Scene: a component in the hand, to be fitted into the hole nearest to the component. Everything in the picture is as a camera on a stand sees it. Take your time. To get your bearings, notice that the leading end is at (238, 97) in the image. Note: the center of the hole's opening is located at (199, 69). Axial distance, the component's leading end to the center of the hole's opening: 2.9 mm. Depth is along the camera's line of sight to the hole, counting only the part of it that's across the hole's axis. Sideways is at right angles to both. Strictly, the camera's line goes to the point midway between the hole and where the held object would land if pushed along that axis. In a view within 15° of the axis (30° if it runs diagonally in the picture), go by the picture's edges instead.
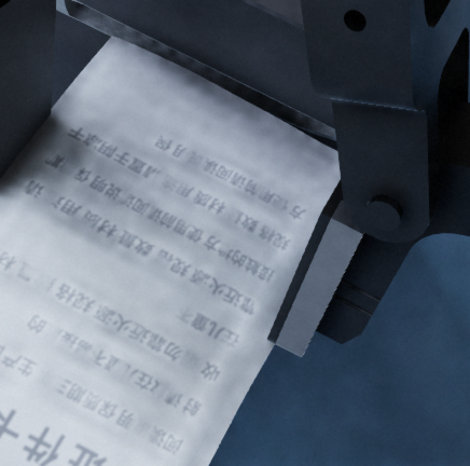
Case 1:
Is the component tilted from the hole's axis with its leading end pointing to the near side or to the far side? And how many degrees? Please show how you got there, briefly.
If it were straight, the component would be seen about 61° from end-on
It's seen about 62° from end-on
Its rear end leans 62 - 61 = 1° to the far side, so its leading end points to the near side
Final answer: Near side, 1 degree
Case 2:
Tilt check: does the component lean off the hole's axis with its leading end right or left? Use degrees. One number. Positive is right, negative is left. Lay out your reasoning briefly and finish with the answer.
Leading end at (238, 97)
50 mm back along its center line: (103, 314)
If it were straight, that would be at (106, 314)
The difference has a component of 2.6 px left
At about 5.93 px/mm, that's 2.6 / 5.93 = 0.4 mm
Its rear end leans asin(0.4 / 50) = 0° that way
Final answer: 0
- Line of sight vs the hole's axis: 61 degrees
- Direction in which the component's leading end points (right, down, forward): [0.41, -0.81, 0.42]
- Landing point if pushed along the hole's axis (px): (245, 87)
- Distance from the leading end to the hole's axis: 10.3 mm
